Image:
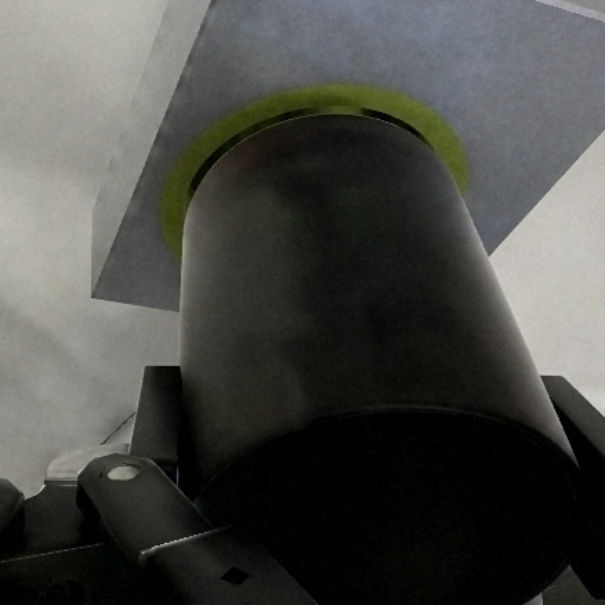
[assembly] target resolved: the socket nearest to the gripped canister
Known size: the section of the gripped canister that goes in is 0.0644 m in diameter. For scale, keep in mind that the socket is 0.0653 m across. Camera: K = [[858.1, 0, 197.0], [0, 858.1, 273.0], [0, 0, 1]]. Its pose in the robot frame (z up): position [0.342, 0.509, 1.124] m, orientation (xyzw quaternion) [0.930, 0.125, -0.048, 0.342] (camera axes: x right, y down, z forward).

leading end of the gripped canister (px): [320, 232]
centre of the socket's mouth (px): [312, 208]
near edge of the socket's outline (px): [292, 110]
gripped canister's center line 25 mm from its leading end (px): [332, 302]
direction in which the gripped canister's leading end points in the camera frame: [0.00, -0.63, 0.78]
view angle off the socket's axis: 48°
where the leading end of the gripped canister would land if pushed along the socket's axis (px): [310, 185]
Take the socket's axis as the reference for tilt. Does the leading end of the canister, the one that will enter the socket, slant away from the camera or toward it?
away
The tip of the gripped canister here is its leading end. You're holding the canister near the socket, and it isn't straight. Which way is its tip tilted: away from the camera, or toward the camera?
away
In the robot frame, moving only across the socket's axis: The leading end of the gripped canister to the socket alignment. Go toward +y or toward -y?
-y
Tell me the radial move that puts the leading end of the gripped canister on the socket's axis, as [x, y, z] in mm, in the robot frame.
[2.6, -7.6, -1.9]
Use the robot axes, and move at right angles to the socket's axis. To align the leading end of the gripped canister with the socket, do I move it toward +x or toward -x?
+x
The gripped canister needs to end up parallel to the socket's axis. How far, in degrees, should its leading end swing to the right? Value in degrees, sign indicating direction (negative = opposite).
-1
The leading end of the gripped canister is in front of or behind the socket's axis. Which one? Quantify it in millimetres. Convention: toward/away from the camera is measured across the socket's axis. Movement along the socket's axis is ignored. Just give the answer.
in front, 8.2 mm
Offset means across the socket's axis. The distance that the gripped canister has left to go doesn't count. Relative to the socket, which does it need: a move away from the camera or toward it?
away
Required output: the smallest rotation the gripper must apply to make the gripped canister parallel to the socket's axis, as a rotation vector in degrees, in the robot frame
[11, 6, -2]
